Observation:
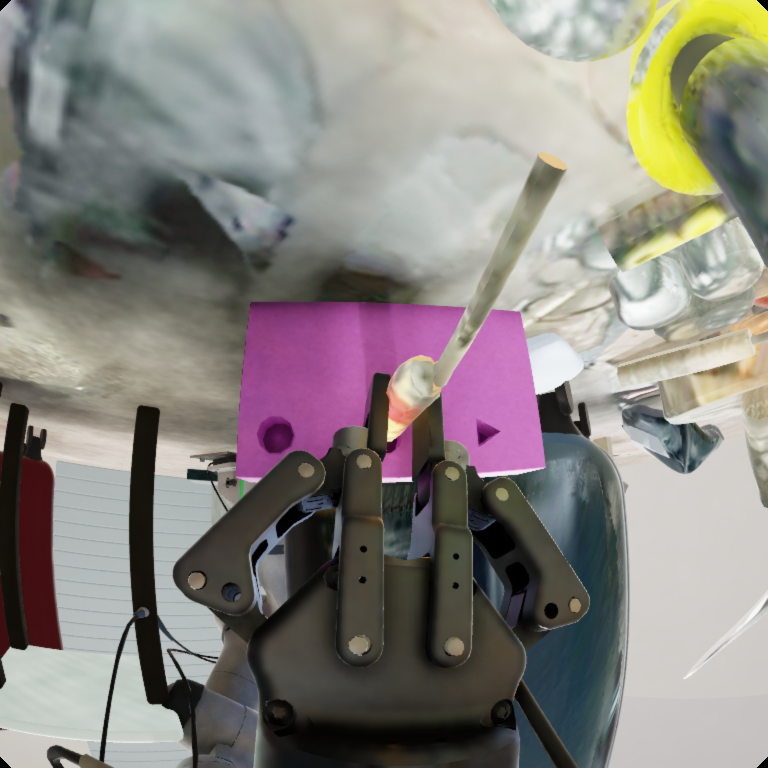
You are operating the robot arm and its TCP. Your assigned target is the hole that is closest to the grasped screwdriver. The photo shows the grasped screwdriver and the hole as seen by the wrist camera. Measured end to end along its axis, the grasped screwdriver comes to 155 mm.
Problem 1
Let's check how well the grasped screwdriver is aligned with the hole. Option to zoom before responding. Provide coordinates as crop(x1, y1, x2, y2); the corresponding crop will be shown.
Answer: crop(340, 360, 440, 460)
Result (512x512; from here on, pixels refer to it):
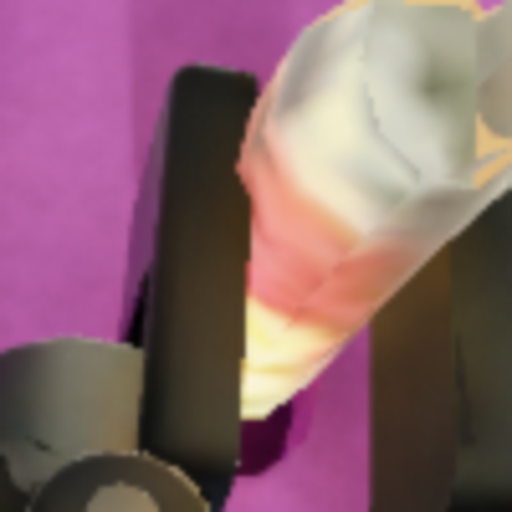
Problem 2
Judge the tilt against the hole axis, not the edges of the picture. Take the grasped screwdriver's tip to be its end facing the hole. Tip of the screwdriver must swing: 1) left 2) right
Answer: 2
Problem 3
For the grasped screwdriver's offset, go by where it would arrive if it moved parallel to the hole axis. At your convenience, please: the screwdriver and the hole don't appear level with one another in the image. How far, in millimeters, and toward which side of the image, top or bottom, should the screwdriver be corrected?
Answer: Toward the bottom, 5 mm
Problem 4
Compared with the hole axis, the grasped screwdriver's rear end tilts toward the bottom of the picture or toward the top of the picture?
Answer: up
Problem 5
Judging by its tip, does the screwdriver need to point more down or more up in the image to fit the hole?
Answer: up
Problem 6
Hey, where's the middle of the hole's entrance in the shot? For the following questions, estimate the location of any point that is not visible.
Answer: [226, 382]
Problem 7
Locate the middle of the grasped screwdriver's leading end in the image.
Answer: [233, 334]
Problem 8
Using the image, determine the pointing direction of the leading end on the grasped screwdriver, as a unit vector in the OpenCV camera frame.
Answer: [-0.16, 0.37, 0.91]
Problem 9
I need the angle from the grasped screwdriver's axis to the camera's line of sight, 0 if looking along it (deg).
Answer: 18
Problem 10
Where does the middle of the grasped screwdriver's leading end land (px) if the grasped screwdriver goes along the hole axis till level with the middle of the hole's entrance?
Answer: [230, 338]
